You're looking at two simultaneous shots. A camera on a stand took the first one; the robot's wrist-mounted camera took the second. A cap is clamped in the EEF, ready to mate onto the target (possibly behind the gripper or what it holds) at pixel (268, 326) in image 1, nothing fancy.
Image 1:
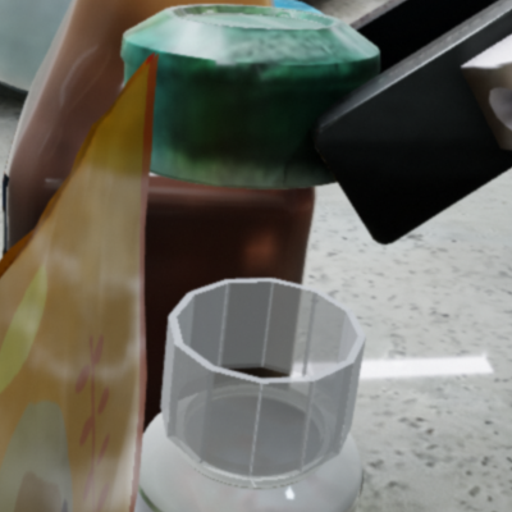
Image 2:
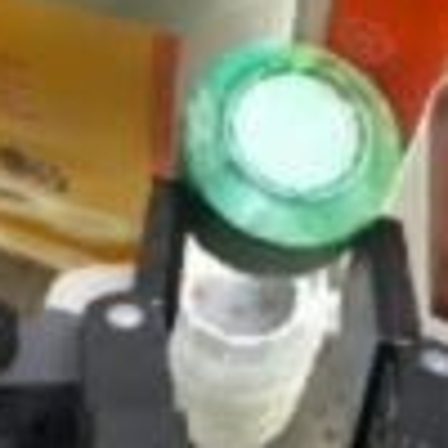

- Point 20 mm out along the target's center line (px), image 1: (281, 221)
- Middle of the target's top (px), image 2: (249, 264)
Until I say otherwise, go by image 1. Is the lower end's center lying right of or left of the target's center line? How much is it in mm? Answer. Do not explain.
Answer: 6.7 mm left
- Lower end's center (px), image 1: (247, 157)
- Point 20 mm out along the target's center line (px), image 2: (253, 231)
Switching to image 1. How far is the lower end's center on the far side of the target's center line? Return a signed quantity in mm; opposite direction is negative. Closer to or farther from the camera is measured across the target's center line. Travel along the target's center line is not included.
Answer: 1.4
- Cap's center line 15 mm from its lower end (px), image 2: (289, 147)
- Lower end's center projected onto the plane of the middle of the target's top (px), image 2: (263, 236)
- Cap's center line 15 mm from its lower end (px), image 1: (251, 66)
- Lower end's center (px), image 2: (272, 181)
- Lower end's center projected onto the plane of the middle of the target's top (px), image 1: (229, 317)
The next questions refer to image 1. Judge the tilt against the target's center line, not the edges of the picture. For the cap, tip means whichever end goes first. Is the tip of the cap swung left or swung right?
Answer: It's swung right.
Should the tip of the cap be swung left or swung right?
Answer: It should be swung left.
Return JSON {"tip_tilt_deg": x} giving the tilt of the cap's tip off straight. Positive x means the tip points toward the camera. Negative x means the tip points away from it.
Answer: {"tip_tilt_deg": 7.4}
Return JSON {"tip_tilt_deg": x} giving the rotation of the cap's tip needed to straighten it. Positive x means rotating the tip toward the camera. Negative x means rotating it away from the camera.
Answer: {"tip_tilt_deg": -7.4}
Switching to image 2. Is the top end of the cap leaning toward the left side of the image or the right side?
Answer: Right side
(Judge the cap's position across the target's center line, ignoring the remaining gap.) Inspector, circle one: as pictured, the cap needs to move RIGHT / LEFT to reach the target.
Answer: Left
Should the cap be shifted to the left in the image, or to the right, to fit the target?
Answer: It should be shifted to the left.
